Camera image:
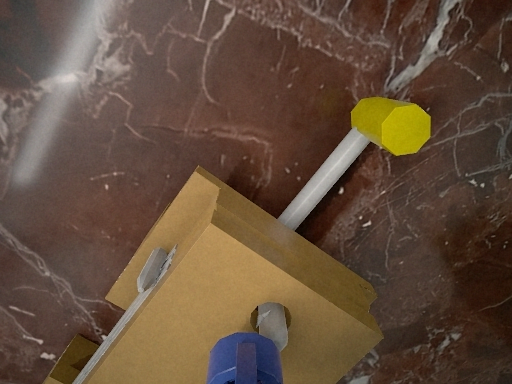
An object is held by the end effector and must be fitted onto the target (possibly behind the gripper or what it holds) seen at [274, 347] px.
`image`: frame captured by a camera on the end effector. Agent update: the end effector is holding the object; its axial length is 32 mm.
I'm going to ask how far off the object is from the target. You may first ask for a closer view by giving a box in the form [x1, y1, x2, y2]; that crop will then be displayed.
[170, 244, 310, 384]
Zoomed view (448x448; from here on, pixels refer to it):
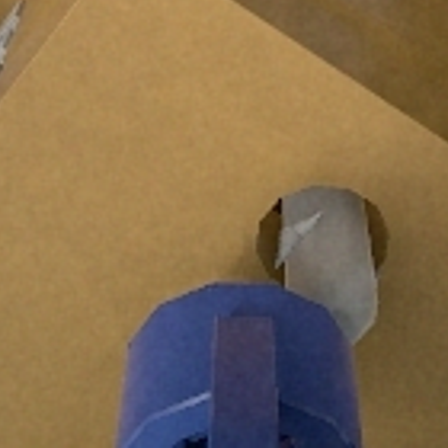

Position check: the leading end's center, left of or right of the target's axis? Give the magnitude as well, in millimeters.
9.1 mm left

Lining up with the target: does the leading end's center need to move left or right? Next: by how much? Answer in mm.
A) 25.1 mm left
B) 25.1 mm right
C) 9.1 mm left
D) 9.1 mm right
D

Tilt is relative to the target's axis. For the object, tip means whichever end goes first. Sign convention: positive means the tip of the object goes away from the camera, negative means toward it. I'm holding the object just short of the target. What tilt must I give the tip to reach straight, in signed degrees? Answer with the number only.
5

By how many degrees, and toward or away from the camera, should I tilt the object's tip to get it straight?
5 degrees, away from the camera.
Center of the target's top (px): [334, 330]
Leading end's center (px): [240, 361]
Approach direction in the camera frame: [-0.01, -0.32, 0.95]
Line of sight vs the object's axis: 49°
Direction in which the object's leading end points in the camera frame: [-0.02, -0.41, 0.91]
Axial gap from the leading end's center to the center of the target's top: 3.6 mm
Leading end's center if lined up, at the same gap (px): [336, 358]
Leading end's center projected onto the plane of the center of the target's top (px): [240, 333]
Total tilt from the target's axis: 5°
